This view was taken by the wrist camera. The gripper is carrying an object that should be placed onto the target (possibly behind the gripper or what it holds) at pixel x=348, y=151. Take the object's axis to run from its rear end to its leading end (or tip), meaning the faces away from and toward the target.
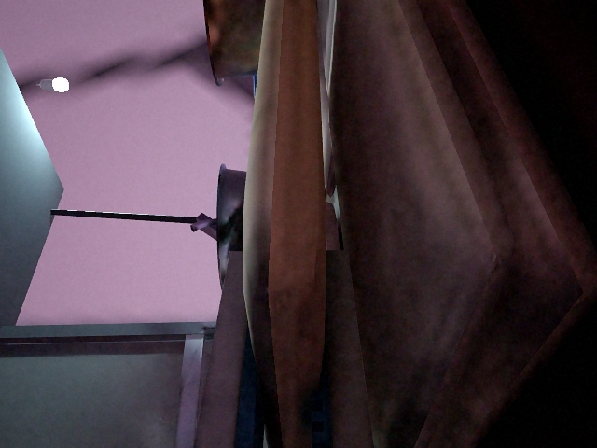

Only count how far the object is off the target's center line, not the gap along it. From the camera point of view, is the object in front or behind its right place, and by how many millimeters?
Behind, 3.6 mm
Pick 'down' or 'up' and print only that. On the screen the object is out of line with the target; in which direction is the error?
down
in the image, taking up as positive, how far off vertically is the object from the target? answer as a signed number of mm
-0.7 mm
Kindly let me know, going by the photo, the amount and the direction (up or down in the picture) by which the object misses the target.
Down, 0.7 mm
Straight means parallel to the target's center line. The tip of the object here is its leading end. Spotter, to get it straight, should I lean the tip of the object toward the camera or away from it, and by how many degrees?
Away from the camera, 3°
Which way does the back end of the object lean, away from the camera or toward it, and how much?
Away from the camera, 3 degrees.
